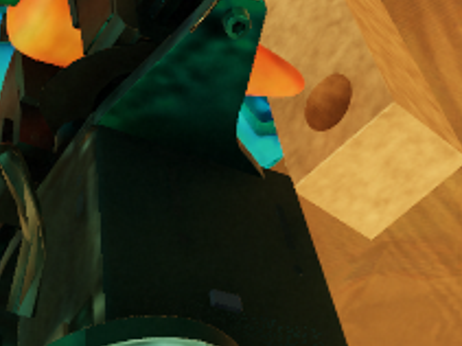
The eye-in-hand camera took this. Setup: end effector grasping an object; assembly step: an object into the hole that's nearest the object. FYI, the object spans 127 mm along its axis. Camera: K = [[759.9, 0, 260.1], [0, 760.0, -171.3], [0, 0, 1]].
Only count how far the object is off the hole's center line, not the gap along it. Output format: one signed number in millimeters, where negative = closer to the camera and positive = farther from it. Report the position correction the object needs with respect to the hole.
-2
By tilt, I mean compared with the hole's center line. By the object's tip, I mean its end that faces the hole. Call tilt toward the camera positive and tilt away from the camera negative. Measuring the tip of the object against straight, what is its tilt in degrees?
-3°
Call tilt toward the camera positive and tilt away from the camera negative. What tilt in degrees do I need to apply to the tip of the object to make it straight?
+3°
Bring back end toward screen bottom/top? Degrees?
Toward screen top, 12°
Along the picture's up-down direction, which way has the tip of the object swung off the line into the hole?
Upward
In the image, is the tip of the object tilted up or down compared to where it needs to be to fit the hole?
up
